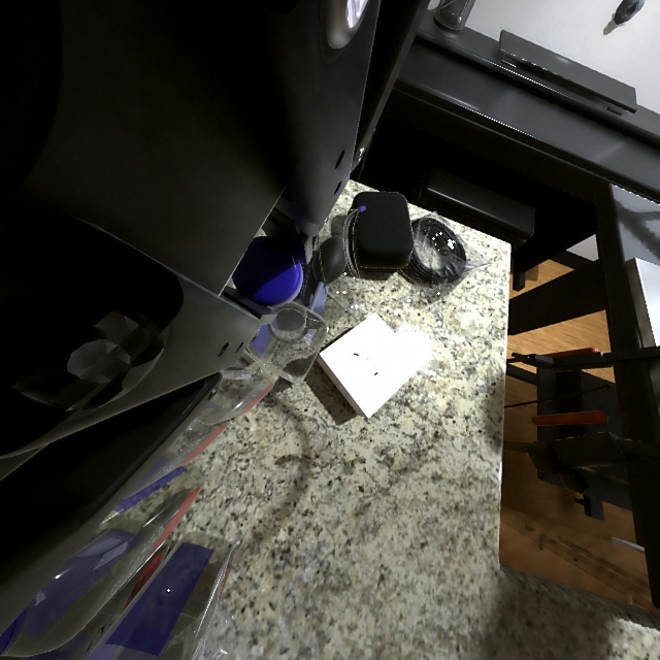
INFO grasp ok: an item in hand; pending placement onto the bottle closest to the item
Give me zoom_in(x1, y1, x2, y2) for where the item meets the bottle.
zoom_in(190, 200, 350, 360)
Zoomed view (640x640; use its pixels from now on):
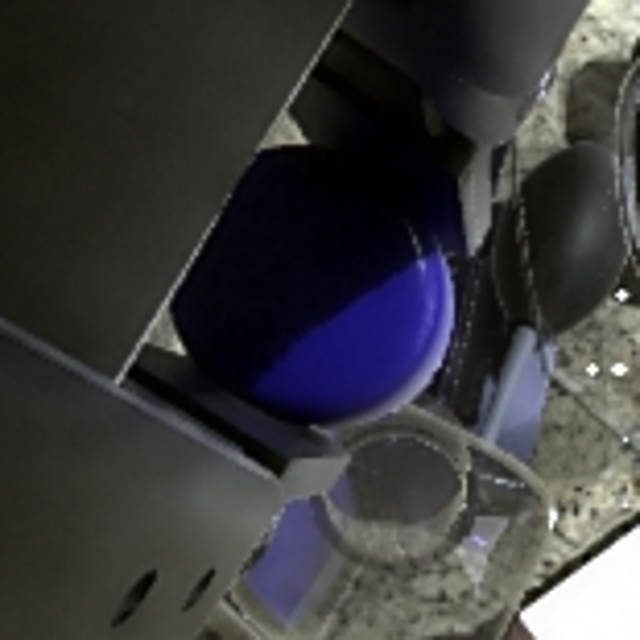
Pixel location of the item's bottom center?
[333, 307]
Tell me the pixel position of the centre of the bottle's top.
[392, 454]
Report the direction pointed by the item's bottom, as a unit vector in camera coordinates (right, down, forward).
[-0.08, -0.10, 0.99]
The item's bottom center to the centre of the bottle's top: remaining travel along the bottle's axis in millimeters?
36 mm
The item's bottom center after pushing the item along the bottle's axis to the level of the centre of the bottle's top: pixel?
[354, 419]
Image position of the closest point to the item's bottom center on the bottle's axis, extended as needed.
[384, 352]
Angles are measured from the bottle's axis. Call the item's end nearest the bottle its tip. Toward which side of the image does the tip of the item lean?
Right
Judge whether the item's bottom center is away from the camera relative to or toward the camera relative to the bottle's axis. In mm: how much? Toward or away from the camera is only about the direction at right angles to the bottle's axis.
7 mm away
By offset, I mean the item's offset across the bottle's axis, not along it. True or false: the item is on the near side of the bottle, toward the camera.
False
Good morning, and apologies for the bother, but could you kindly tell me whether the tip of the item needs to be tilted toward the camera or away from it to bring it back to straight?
Toward
